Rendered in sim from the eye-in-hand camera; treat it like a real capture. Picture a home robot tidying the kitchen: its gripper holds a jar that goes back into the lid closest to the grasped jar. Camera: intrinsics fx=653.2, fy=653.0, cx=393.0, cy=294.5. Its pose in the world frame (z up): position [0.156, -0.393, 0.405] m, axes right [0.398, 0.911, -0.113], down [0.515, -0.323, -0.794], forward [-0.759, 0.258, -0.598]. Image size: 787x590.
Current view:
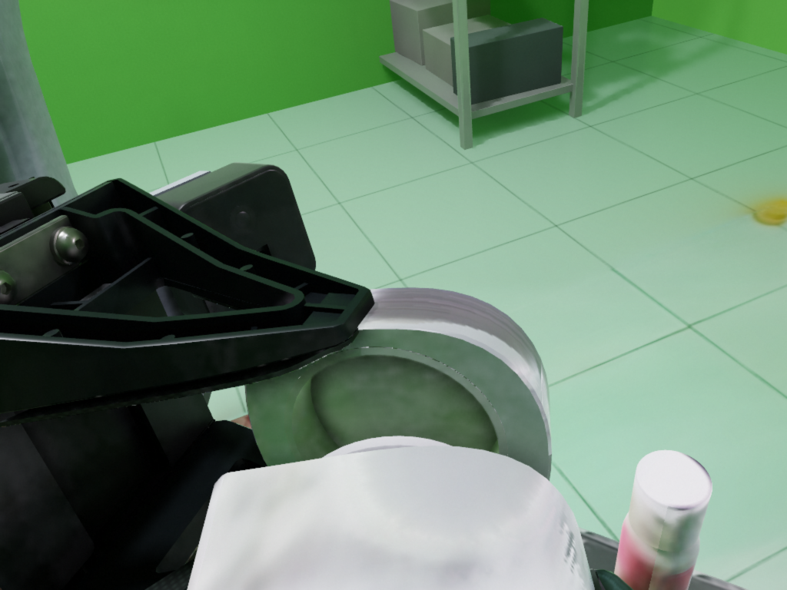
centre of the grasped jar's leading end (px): [398, 517]
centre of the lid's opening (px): [392, 443]
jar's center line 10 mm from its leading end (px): [398, 569]
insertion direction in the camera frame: [0.21, -0.48, 0.85]
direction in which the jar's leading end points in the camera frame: [0.00, -0.50, 0.86]
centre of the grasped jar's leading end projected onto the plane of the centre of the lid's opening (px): [412, 463]
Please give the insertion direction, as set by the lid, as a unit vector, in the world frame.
[-0.81, 0.57, -0.15]
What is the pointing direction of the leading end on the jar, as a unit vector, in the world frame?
[-0.91, 0.39, -0.12]
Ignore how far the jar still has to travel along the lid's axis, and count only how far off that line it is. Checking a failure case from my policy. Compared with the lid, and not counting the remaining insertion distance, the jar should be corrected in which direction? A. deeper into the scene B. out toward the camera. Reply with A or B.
B
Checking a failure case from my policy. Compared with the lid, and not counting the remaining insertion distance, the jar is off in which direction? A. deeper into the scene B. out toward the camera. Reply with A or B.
A
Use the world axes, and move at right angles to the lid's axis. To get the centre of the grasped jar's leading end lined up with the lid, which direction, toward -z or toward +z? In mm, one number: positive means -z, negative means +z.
-4
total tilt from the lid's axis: 12 degrees
